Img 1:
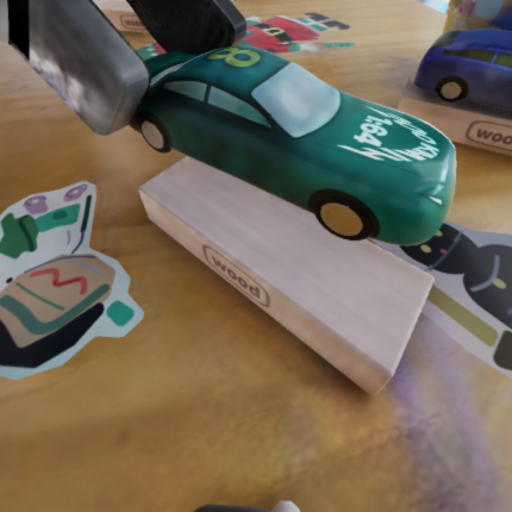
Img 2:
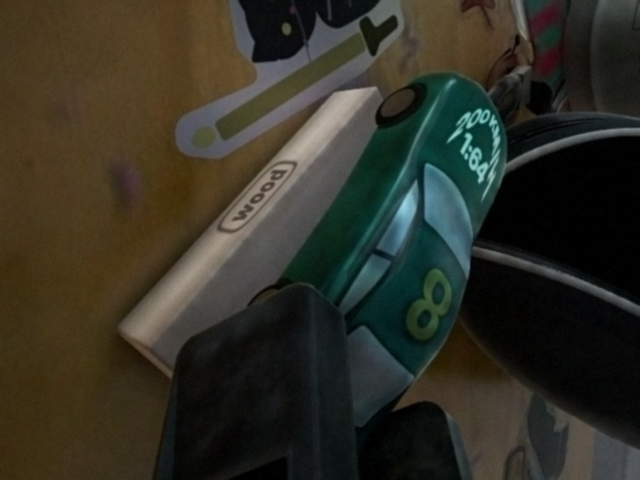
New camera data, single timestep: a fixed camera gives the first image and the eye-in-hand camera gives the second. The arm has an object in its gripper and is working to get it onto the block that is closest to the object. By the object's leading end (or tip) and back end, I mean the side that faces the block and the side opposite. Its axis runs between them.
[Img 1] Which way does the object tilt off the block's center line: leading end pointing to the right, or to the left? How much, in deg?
Left, 1°
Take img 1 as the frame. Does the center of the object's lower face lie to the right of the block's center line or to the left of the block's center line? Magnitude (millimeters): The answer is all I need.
Left, 0.2 mm
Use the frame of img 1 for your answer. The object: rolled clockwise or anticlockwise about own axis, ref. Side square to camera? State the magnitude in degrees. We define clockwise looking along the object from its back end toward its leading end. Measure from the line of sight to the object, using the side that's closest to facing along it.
Clockwise, 31°
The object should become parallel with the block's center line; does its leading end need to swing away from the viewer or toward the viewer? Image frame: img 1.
Away
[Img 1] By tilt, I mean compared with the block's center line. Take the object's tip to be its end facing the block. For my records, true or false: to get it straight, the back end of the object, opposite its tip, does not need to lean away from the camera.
True
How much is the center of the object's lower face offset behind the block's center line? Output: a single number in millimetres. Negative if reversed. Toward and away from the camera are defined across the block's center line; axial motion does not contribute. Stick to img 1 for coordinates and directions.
+5.5
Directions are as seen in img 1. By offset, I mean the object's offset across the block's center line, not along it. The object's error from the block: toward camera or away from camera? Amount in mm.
Away from camera, 5.5 mm.
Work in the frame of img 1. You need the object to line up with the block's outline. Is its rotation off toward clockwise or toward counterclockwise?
It's off toward counterclockwise.
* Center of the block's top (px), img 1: (264, 225)
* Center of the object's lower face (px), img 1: (263, 154)
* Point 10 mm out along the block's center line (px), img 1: (264, 198)
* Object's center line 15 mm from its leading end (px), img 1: (265, 94)
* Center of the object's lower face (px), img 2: (354, 249)
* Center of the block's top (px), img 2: (308, 239)
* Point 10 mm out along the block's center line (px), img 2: (342, 245)
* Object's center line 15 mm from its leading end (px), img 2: (422, 258)
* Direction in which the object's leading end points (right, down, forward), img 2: [-0.66, -0.08, 0.75]
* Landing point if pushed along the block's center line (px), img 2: (288, 238)
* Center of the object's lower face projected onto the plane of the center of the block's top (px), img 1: (263, 209)
